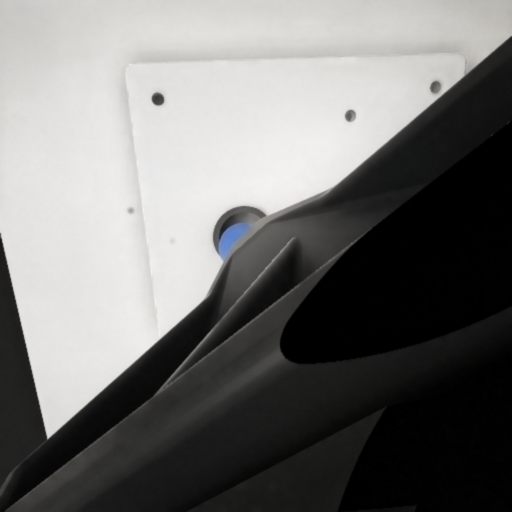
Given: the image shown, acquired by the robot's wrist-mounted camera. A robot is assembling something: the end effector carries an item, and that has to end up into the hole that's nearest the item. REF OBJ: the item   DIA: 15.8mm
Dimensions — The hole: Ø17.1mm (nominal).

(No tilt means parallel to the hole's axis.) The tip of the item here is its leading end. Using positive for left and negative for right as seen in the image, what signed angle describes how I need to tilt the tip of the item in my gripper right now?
-11°
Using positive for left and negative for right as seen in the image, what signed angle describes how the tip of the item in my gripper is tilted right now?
11°
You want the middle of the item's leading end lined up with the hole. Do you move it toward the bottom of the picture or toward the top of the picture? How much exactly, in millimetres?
up, 1.7 mm
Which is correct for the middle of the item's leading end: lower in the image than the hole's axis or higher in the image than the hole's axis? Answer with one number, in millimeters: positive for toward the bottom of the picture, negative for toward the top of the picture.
1.7
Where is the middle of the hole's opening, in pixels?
(244, 237)
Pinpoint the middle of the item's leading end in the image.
(242, 246)
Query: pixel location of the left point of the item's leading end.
(218, 248)
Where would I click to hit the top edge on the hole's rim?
(243, 212)
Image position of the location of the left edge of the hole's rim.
(218, 237)
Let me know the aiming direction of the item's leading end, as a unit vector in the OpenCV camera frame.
[-0.32, -0.18, 0.93]
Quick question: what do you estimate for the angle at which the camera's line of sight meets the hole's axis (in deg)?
13°
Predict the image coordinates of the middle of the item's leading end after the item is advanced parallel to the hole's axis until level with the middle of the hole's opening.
(240, 242)
